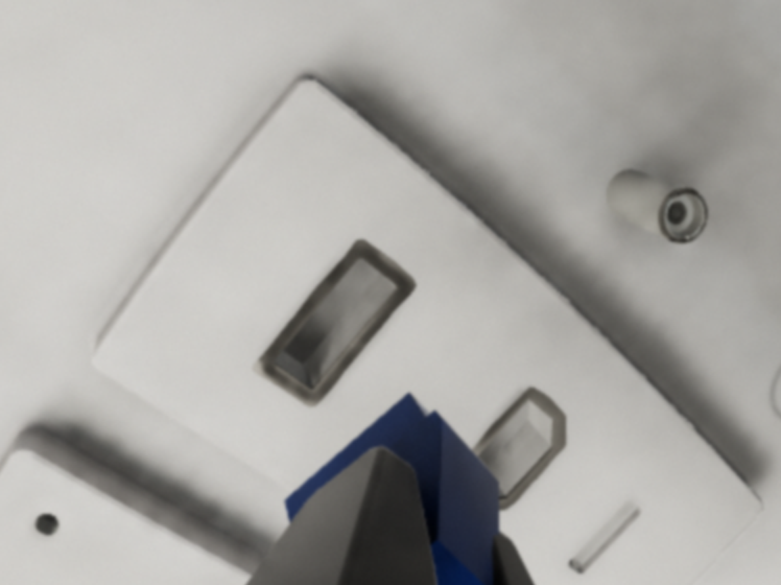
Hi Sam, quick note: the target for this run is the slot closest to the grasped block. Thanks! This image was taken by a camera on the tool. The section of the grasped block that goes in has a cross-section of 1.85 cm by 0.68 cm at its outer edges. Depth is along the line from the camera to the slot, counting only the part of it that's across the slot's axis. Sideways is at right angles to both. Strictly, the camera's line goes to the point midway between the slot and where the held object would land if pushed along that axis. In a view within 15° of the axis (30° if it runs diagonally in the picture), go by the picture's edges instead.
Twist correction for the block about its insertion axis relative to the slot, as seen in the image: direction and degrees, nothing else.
counterclockwise 10°
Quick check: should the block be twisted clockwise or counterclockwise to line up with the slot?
counterclockwise
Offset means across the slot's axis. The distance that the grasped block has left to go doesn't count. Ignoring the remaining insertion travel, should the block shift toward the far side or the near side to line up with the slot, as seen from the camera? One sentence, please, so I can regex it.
It should shift toward the near side.
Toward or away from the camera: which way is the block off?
Away from the camera
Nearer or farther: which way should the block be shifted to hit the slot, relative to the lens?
Nearer
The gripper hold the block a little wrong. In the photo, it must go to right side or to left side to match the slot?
Right side
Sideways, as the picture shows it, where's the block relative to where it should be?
Too far left
